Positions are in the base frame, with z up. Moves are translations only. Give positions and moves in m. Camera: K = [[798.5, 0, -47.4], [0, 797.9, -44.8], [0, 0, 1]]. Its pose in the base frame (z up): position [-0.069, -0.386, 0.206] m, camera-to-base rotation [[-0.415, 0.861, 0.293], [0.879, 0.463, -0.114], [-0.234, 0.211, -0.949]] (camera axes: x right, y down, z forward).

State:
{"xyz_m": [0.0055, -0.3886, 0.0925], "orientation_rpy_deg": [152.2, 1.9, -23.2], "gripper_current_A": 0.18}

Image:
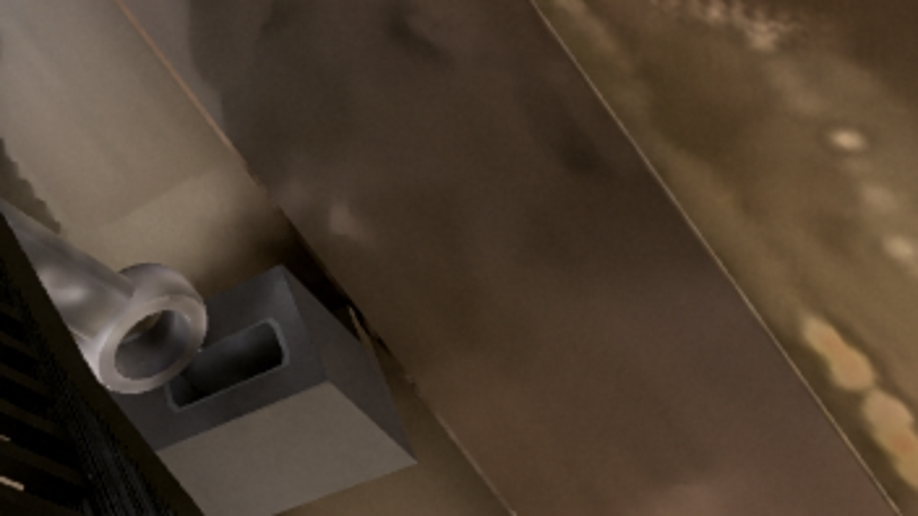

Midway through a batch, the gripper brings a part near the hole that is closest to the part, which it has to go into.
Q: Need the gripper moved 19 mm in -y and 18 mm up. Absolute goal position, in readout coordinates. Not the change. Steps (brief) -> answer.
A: Now at [0.0055, -0.3886, 0.0925]
Move by [0.0000, -0.0190, 0.0180]
x: 0.0055 + 0.0000 = 0.0055
y: -0.3886 - 0.0190 = -0.4076
z: 0.0925 + 0.0180 = 0.1105
Answer: [0.0055, -0.4076, 0.1105]
